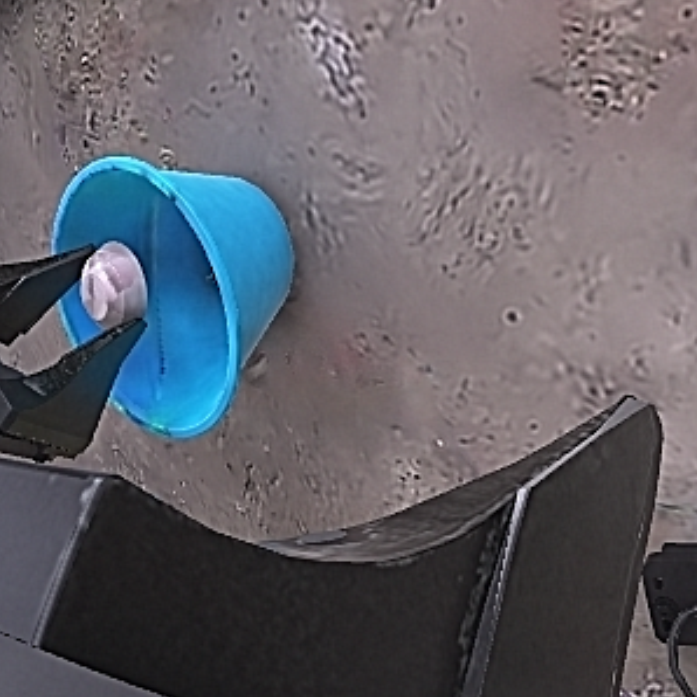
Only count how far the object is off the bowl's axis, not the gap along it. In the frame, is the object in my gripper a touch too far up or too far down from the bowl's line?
up
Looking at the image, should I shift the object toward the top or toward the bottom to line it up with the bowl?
Shift it toward the bottom of the image.
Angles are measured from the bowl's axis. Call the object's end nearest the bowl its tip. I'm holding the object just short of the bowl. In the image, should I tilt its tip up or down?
Up
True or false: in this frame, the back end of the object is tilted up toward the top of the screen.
True
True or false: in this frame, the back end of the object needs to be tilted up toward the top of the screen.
False
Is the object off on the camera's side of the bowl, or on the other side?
the other side
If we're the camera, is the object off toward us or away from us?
away from us
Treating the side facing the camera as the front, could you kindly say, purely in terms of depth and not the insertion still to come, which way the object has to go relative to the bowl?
Toward the front
